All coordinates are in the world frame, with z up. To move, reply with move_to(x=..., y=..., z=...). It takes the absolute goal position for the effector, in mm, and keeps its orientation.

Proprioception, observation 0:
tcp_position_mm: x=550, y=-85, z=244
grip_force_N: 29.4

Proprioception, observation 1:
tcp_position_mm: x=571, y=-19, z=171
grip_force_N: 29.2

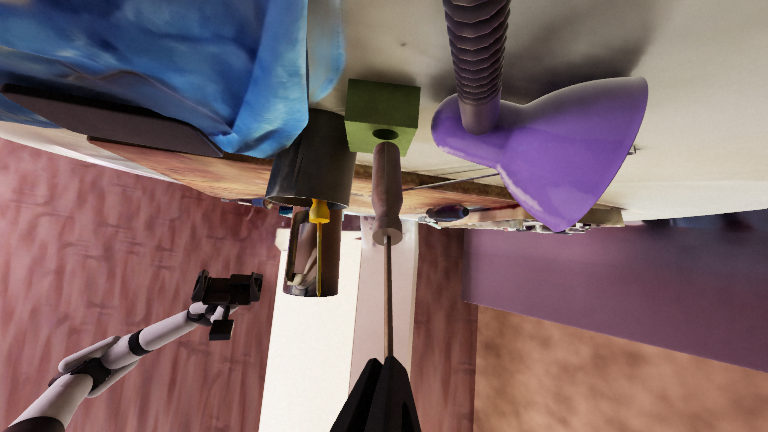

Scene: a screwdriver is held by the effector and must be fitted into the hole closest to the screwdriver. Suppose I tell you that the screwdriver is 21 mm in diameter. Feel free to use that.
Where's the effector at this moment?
x=571, y=-19, z=171
